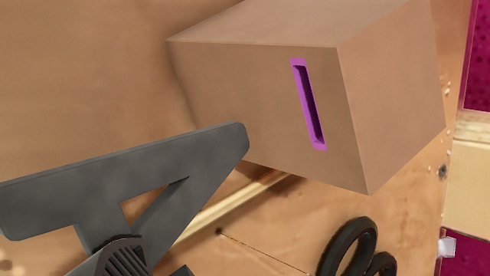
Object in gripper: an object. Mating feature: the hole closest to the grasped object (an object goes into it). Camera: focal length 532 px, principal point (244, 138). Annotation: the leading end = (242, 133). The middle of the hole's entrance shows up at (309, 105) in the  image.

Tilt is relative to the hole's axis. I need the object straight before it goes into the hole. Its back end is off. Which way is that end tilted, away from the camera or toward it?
Toward the camera.

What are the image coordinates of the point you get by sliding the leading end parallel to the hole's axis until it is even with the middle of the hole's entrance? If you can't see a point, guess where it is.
(299, 95)

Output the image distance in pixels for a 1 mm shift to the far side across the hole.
2.4

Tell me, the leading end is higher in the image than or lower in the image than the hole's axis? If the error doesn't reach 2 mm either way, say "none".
higher

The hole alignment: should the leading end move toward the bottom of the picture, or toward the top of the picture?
down

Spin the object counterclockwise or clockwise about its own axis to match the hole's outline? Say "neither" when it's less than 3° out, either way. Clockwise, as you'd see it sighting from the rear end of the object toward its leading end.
neither

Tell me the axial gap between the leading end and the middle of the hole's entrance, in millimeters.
21

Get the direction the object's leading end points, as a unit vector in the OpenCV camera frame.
[0.65, -0.46, 0.60]

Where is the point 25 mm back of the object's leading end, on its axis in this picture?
(166, 186)
